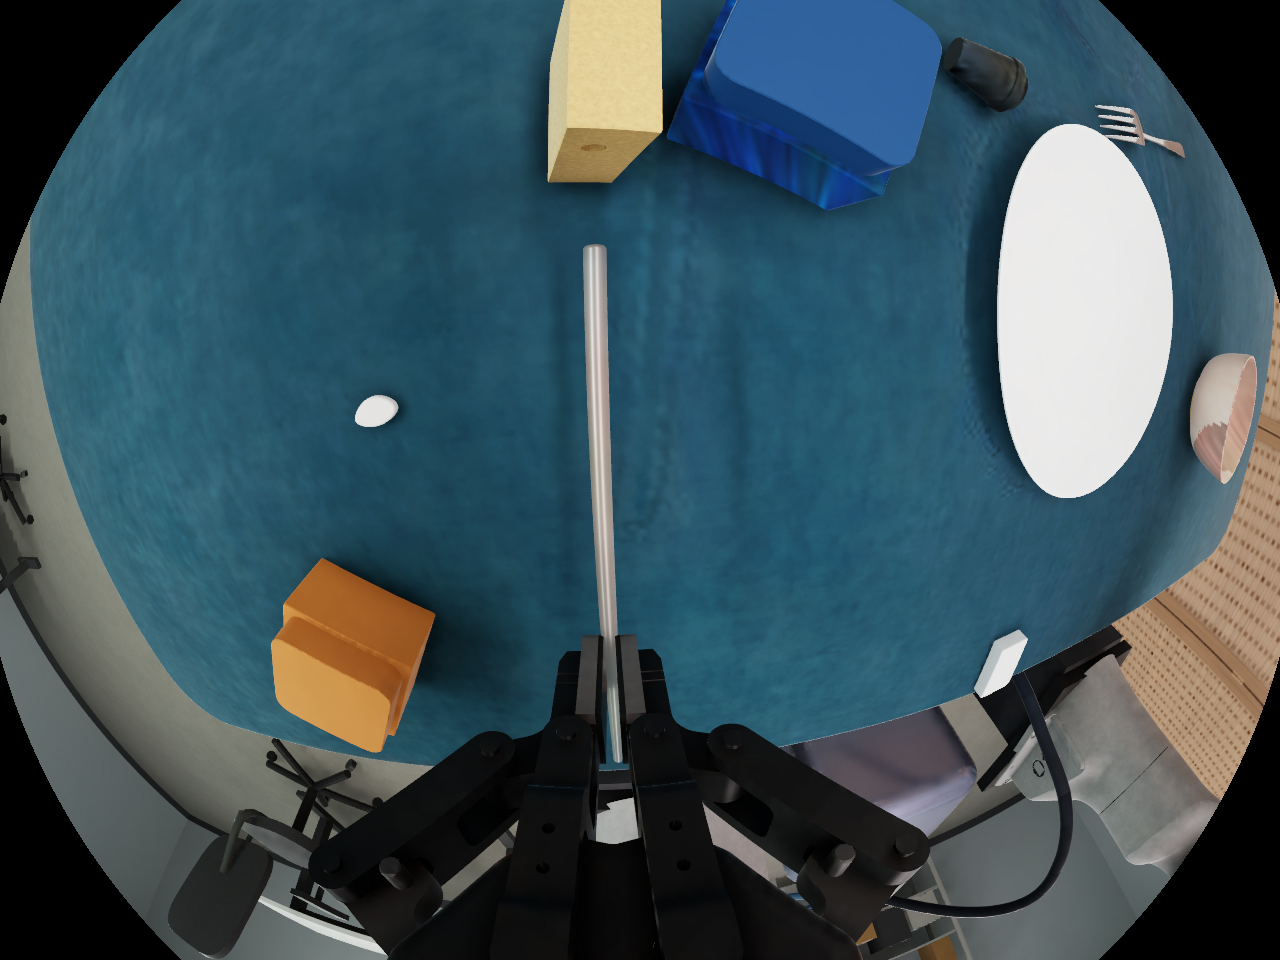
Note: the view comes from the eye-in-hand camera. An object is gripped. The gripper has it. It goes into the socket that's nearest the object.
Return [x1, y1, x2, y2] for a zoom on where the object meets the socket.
[410, 110, 700, 400]
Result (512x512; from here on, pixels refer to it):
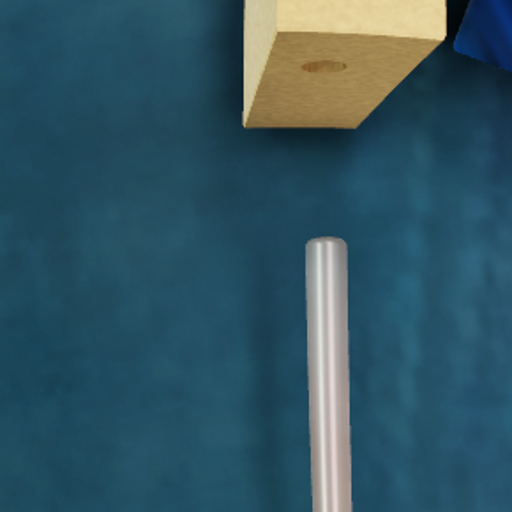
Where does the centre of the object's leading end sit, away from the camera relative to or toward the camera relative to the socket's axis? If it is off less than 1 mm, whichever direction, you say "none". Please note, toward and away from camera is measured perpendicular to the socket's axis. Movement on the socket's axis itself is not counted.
toward
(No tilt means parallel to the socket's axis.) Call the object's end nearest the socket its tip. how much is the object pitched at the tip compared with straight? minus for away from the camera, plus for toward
-7°
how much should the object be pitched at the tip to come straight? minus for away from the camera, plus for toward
+7°
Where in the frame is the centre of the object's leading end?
[326, 240]
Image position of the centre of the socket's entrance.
[324, 67]
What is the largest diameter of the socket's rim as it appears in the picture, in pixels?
46 px
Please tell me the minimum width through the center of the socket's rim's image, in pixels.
13 px
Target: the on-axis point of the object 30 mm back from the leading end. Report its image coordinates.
[330, 442]
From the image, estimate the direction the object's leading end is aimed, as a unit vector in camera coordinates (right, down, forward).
[-0.02, -0.95, -0.30]
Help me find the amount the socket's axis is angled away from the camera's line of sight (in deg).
72°
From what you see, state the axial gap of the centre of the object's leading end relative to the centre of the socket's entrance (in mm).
27.5 mm
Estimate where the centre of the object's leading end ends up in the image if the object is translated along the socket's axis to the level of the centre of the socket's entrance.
[325, 63]
